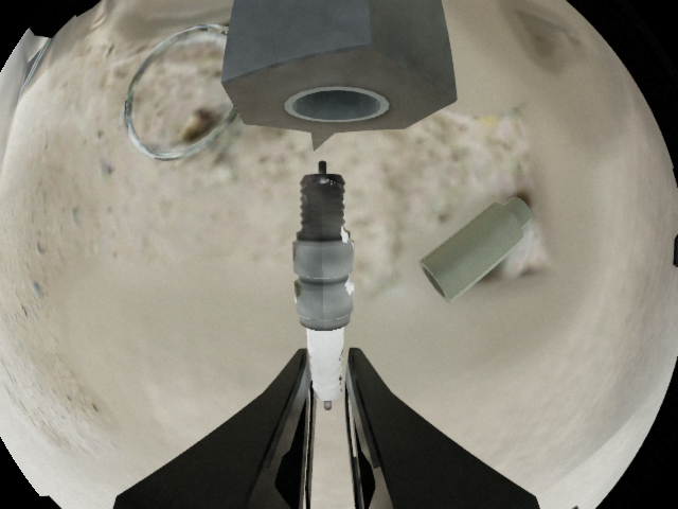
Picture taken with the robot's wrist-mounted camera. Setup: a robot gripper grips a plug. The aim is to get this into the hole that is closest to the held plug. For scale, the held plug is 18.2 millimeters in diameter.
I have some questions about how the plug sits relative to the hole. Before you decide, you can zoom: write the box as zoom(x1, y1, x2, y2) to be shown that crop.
zoom(130, 0, 550, 420)
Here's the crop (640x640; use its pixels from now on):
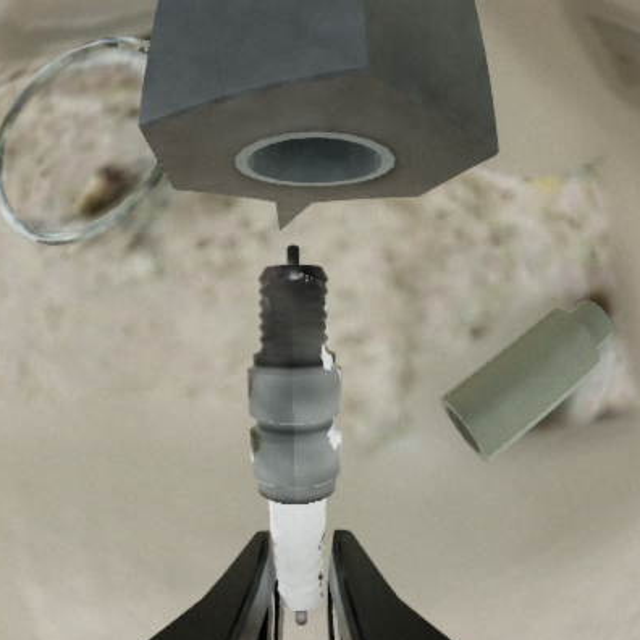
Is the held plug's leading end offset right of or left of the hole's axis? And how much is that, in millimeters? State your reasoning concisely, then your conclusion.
Leading end at (292, 244), hole at (314, 163)
Gap along the axis ≈ 12.1 mm
Pushed straight in, it lands at (292, 183)
Its miss has a component of 21.8 px left
Scale that way ≈ 5.64 px/mm
Offset = 21.8 / 5.64 = 3.9 mm
Final answer: left, 3.9 mm
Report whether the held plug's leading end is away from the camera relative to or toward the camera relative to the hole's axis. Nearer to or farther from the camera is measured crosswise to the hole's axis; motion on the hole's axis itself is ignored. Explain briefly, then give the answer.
Leading end at (292, 244), hole at (314, 163)
Gap along the axis ≈ 12.1 mm
Pushed straight in, it lands at (292, 183)
Its miss has a component of 20.0 px away from the camera
Scale that way ≈ 1.73 px/mm
Offset = 20.0 / 1.73 = 11.6 mm
Final answer: away
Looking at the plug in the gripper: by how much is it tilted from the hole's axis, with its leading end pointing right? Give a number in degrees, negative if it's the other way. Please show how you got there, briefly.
Leading end at (292, 244)
50 mm back along its center line: (296, 491)
If it were straight, that would be at (297, 492)
The difference has a component of 0.3 px left
At about 4.76 px/mm, that's 0.3 / 4.76 = 0.1 mm
Its tail end leans asin(0.1 / 50) = 0° that way
Final answer: 0
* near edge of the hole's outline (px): (317, 137)
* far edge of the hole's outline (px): (313, 183)
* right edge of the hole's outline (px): (381, 165)
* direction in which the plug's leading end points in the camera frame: [0.00, -0.98, -0.20]
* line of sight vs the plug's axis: 81°
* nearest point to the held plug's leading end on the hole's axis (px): (315, 233)
